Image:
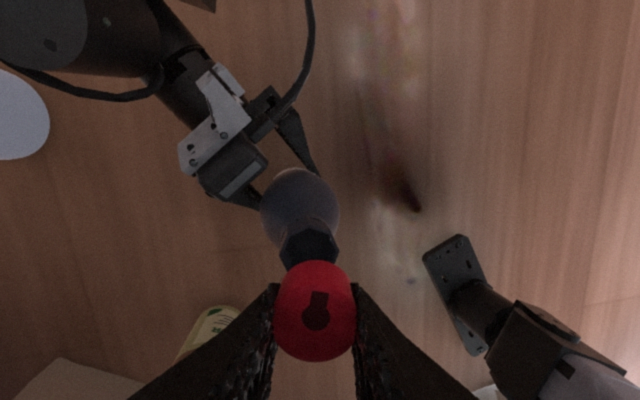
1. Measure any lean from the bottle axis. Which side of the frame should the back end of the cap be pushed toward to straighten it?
Right

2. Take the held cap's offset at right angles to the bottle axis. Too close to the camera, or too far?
Too far.

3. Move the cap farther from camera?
No
